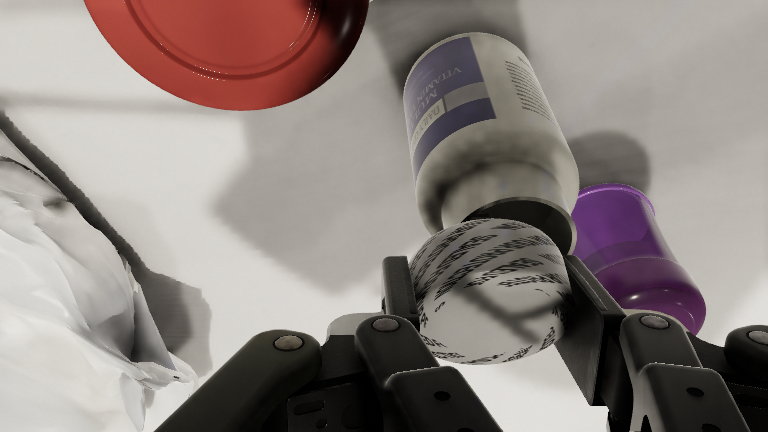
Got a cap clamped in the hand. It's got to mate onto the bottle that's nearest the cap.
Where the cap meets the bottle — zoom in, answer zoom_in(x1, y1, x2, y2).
zoom_in(370, 132, 670, 432)
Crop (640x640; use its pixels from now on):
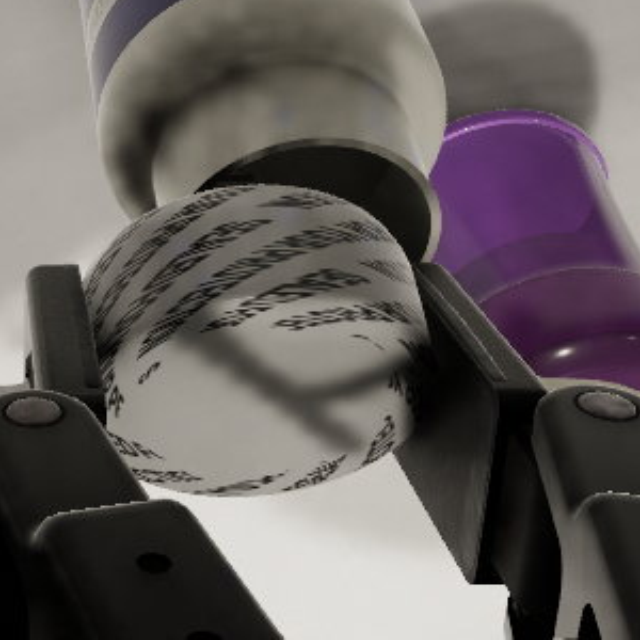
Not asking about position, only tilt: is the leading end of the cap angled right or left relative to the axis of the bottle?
right
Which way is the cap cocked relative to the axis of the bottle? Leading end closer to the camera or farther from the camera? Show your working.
If it were straight, the cap would be seen about 46° from end-on
It's seen about 52° from end-on
Its tail end leans 52 - 46 = 6° farther from the camera, so its leading end points closer to the camera
Final answer: closer
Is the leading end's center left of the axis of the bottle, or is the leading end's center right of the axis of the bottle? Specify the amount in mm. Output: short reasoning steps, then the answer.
Leading end at (239, 293), bottle at (303, 244)
Gap along the axis ≈ 6.5 mm
Pushed straight on, it lands at (231, 256)
Its miss has a component of 73.0 px left
Scale that way ≈ 8.26 px/mm
Offset = 73.0 / 8.26 = 8.8 mm
Final answer: left, 8.8 mm
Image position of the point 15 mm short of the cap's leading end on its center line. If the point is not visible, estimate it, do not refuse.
(257, 398)
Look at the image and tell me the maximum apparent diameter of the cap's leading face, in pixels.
332 px
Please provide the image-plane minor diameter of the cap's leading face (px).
205 px
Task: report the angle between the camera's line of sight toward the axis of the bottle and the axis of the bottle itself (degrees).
45 degrees
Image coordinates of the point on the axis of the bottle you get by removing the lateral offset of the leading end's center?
(314, 281)
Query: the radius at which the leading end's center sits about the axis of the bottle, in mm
8.9 mm
